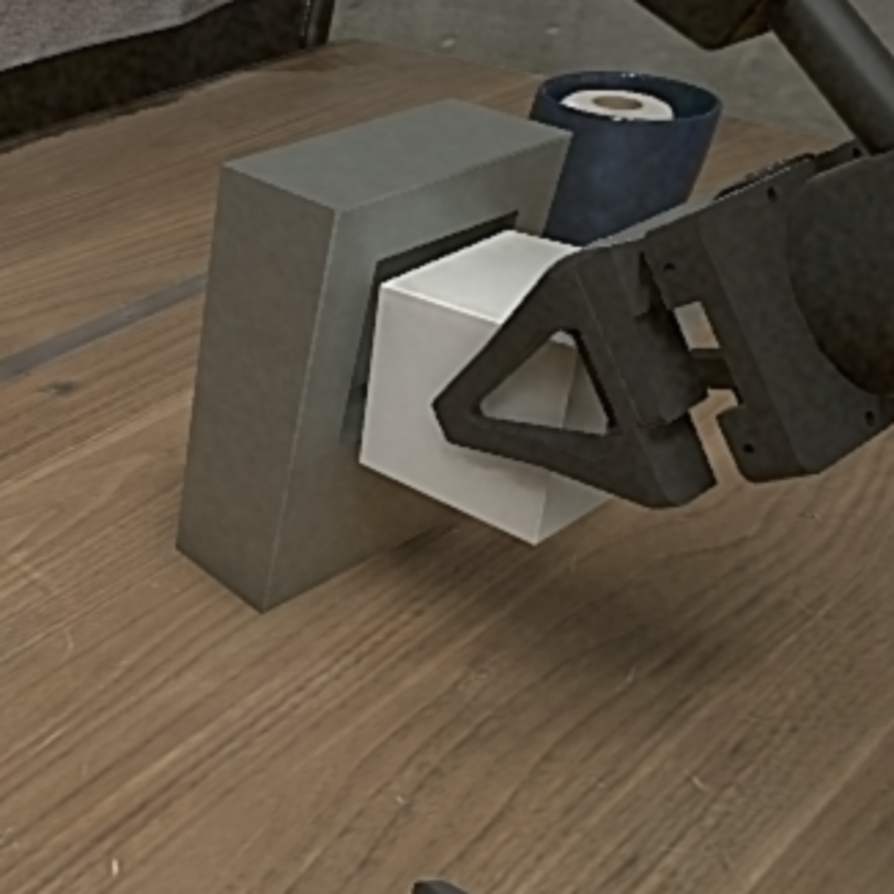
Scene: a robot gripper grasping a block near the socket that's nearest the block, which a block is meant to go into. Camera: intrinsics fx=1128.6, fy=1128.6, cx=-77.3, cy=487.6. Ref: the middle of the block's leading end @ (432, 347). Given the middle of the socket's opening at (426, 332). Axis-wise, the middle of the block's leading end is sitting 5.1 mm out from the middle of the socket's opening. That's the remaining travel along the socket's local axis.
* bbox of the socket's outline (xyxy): [336, 209, 519, 450]
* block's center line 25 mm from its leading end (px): (500, 371)
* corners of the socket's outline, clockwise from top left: (376, 261), (519, 209), (467, 391), (336, 450)
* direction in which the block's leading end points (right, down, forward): [-0.53, -0.40, 0.75]
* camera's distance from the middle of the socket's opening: 42.5 cm
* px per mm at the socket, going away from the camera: 1.5
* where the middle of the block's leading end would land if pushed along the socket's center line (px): (420, 341)
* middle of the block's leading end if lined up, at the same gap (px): (438, 337)
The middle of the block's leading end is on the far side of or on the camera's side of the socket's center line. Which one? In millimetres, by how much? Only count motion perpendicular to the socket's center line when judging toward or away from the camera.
0.1 mm to the camera's side
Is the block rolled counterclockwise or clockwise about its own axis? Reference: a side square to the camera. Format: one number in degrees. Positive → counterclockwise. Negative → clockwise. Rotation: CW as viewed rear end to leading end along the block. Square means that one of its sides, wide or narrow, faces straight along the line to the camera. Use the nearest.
30
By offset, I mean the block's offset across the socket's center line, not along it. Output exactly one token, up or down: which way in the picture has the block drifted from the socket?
down
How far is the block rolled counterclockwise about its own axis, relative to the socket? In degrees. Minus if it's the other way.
1
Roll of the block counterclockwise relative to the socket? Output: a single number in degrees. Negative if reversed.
1
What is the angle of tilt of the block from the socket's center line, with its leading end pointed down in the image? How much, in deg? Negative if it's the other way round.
5
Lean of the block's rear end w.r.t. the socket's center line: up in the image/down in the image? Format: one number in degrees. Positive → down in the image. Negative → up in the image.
-5
